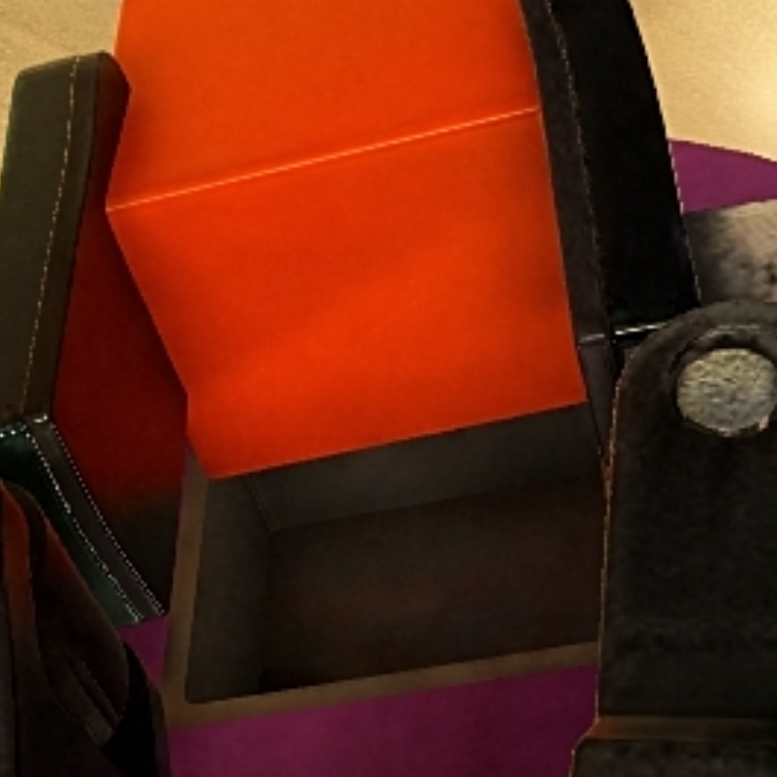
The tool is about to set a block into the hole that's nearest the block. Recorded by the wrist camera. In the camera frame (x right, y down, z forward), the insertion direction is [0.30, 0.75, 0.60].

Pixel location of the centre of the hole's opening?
(396, 510)
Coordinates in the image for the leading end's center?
(397, 316)
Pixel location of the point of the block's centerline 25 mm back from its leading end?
(317, 68)
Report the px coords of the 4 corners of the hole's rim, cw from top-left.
(215, 411), (584, 338), (624, 636), (182, 706)
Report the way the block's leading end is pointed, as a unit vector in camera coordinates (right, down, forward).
[0.28, 0.75, 0.60]
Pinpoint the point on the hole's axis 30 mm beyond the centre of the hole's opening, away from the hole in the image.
(289, 232)
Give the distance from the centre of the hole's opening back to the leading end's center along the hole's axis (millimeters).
11 mm
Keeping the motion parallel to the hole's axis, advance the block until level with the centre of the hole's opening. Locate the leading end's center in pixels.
(428, 407)
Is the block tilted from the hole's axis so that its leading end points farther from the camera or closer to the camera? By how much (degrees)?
0°
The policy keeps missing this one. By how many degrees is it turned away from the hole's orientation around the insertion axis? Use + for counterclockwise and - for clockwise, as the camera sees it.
3°
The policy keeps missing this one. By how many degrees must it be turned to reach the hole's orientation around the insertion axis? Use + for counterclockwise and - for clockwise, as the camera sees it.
-3°
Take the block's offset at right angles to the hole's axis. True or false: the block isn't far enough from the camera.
False
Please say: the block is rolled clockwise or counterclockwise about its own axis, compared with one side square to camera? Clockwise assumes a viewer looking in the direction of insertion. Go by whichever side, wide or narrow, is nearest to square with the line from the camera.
clockwise
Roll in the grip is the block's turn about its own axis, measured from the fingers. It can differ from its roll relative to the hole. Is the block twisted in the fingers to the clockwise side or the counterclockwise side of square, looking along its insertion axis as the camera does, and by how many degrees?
the counterclockwise side, 3 degrees
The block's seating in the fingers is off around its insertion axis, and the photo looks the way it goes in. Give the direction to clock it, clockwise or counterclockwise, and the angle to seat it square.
clockwise, 3°
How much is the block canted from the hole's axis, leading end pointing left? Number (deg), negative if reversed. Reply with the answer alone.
1
